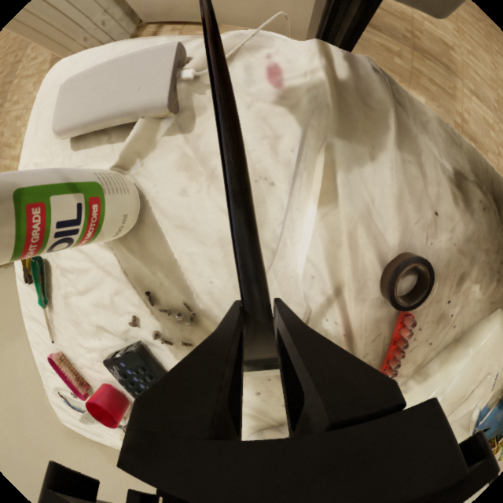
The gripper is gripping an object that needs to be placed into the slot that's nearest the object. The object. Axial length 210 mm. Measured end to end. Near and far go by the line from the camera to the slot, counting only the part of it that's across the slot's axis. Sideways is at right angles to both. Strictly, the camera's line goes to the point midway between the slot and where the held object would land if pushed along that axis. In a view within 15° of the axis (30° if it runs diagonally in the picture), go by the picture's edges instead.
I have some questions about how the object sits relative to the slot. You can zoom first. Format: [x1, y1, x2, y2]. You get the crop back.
[180, 220, 350, 390]
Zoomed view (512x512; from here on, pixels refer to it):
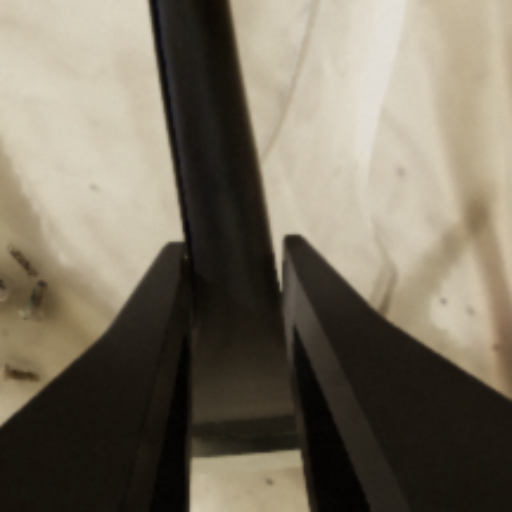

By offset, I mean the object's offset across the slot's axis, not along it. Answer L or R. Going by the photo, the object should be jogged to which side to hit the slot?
R

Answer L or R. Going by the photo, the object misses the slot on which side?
L

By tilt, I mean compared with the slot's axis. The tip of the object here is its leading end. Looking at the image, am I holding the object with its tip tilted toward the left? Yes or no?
Yes

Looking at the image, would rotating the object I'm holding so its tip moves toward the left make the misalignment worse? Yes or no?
Yes

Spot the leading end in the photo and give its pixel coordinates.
(263, 431)

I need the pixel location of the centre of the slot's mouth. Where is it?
(274, 428)

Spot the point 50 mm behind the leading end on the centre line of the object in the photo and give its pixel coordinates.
(251, 369)

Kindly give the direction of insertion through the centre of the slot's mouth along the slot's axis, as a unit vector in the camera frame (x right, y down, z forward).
[0.18, 0.67, 0.72]

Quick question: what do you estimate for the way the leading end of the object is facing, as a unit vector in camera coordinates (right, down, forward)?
[0.11, 0.68, 0.72]

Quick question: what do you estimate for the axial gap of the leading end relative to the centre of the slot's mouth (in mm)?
2 mm

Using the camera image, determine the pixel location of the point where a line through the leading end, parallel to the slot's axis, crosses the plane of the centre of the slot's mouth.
(263, 432)

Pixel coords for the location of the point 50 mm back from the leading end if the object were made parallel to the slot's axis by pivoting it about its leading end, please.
(234, 374)

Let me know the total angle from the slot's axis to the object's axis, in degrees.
4°
